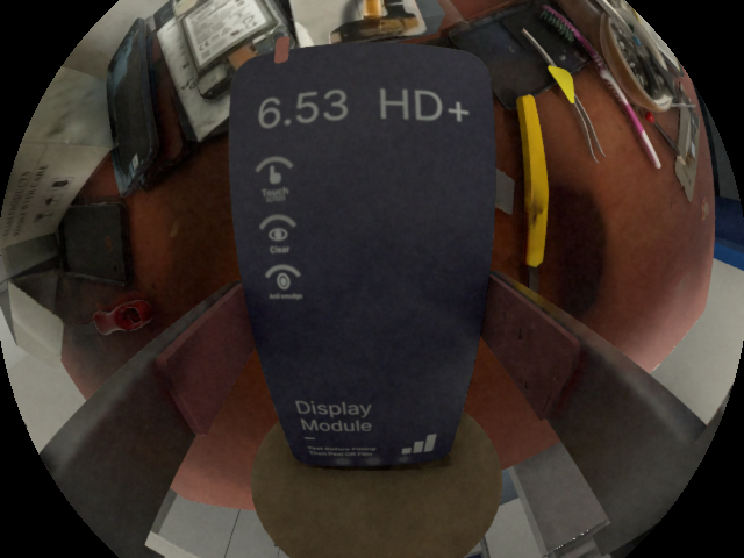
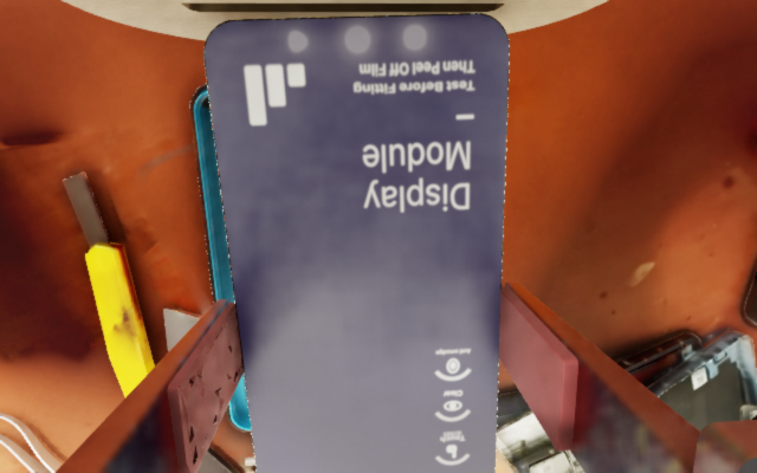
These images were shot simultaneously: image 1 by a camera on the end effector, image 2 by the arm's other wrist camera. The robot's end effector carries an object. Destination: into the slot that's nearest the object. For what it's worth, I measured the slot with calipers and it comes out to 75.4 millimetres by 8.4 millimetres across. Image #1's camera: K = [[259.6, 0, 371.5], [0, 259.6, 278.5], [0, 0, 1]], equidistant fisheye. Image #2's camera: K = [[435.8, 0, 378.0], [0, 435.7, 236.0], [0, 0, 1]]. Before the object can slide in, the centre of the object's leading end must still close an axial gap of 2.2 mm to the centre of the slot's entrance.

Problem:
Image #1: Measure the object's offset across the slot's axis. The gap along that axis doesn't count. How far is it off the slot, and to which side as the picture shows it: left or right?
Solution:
2.5 mm to the left

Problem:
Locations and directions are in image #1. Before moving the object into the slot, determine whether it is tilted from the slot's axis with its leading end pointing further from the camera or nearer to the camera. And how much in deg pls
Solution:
0.5 degrees further

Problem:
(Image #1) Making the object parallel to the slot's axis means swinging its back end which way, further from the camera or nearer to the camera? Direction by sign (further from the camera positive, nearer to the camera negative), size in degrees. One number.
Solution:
0.5

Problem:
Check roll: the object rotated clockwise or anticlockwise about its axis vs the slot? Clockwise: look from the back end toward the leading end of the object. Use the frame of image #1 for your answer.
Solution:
anticlockwise

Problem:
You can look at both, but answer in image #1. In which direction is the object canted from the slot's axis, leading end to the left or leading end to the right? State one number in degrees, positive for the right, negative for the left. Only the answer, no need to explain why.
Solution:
0.9
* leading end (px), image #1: (372, 460)
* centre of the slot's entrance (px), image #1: (377, 464)
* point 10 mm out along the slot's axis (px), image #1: (377, 454)
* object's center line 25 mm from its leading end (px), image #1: (370, 431)
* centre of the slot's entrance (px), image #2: (347, 7)
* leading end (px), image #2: (357, 18)
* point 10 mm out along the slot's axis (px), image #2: (348, 52)
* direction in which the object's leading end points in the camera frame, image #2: [-0.04, -0.97, -0.25]
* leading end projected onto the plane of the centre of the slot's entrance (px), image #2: (357, 8)
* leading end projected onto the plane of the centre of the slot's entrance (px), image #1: (372, 462)

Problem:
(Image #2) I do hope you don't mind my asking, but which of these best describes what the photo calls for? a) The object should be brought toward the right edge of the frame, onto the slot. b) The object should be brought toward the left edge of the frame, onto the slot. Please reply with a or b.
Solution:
b

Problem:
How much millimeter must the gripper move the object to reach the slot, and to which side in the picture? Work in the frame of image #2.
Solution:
2.4 mm to the left

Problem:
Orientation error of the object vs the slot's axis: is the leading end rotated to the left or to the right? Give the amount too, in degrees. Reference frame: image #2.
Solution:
0.9 degrees left

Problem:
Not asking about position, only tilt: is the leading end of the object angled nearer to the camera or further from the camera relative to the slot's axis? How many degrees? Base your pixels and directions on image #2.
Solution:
0.5 degrees further

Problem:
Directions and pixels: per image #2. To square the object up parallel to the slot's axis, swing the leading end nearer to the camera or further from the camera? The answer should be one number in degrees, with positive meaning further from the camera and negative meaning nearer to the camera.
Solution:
-0.5
